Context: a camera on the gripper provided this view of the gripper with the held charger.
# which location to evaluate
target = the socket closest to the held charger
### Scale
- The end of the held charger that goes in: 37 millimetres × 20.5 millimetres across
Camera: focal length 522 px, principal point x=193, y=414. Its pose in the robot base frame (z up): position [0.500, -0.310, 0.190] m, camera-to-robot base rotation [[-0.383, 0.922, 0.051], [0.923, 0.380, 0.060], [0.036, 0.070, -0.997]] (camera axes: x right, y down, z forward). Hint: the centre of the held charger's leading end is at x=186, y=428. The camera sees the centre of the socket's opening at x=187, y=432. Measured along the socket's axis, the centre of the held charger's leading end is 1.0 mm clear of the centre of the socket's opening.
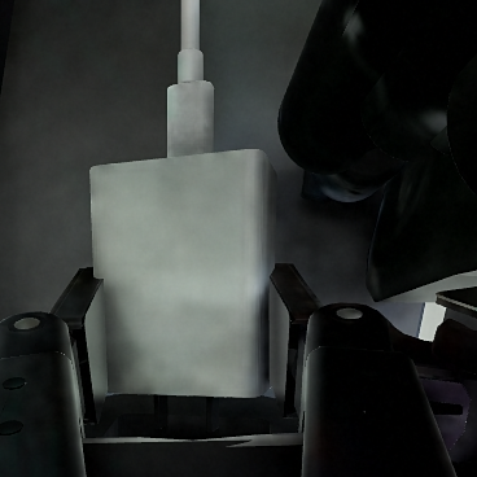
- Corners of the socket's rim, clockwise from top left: x=120, y=412, x=270, y=419, x=270, y=457, x=94, y=447
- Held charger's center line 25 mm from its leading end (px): x=185, y=319
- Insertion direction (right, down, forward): [0.01, 0.93, 0.36]
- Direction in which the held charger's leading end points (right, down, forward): [0.01, 0.99, 0.16]
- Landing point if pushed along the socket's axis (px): x=186, y=432
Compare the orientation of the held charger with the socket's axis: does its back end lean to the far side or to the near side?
Far side
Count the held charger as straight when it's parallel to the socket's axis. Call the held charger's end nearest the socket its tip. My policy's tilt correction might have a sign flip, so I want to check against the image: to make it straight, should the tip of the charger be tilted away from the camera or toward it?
The tip should be tilted away from the camera.
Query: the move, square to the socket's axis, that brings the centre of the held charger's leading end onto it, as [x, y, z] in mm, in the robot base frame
[-0.2, 0.2, -0.2]
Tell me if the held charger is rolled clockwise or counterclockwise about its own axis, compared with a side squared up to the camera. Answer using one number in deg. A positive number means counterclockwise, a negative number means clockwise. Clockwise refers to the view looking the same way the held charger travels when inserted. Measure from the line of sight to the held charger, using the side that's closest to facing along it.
-18
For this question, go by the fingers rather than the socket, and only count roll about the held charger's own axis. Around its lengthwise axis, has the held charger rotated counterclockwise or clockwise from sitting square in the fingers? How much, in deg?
18° clockwise
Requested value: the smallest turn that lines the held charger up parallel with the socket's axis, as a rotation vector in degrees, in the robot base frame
[-5, 11, 0]
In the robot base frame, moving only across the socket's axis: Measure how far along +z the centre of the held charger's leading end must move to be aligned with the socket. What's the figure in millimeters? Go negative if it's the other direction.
0
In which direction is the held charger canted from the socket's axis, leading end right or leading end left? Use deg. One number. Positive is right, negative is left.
0
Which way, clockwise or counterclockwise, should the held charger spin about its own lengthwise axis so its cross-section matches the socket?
Counterclockwise
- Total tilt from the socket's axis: 12°
